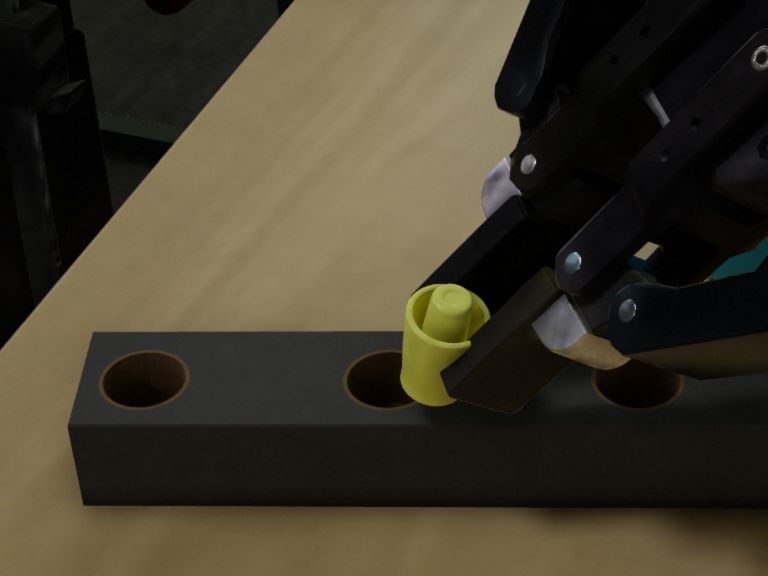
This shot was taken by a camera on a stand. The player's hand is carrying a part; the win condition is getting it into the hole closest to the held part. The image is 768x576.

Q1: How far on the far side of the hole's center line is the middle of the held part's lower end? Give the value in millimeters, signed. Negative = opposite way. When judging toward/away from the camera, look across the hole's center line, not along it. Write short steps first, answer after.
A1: Lower end at x=432, y=380, hole at x=388, y=379
Gap along the axis ≈ 8.9 mm
Pushed straight in, it lands at x=433, y=410
Its miss has a component of 32.5 px nearer to the camera
Scale that way ≈ 2.9 px/mm
Offset = 32.5 / 2.9 = 11.2 mm
=> -11.2

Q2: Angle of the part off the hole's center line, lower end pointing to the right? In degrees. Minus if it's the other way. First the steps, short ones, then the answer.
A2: Lower end at x=432, y=380
20 mm back along its center line: x=446, y=322
If it were straight, that would be at x=430, y=311
The difference has a component of 15.8 px to the right
At about 4.61 px/mm, that's 15.8 / 4.61 = 3.4 mm
Its upper end leans asin(3.4 / 20) = 10° that way, so its lower end points to the left
=> -10

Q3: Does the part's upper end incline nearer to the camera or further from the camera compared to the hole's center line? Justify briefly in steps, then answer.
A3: If it were straight, the part would be seen about 49° from end-on
It's seen about 40° from end-on
Its upper end leans 49 - 40 = 9° nearer to the camera, so its lower end points further from the camera
=> Nearer

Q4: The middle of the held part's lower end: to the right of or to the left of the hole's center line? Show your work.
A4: Lower end at x=432, y=380, hole at x=388, y=379
Gap along the axis ≈ 8.9 mm
Pushed straight in, it lands at x=433, y=410
Its miss has a component of 43.6 px to the right
Scale that way ≈ 4.35 px/mm
Offset = 43.6 / 4.35 = 10.0 mm
=> Right
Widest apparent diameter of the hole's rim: 84 px
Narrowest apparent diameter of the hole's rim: 55 px
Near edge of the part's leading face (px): x=433, y=406
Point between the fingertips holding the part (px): x=461, y=357
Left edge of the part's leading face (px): x=400, y=378
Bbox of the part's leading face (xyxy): [400, 355, 465, 406]
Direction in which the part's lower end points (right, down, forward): [-0.13, 0.66, 0.73]
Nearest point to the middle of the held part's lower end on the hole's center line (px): x=387, y=350
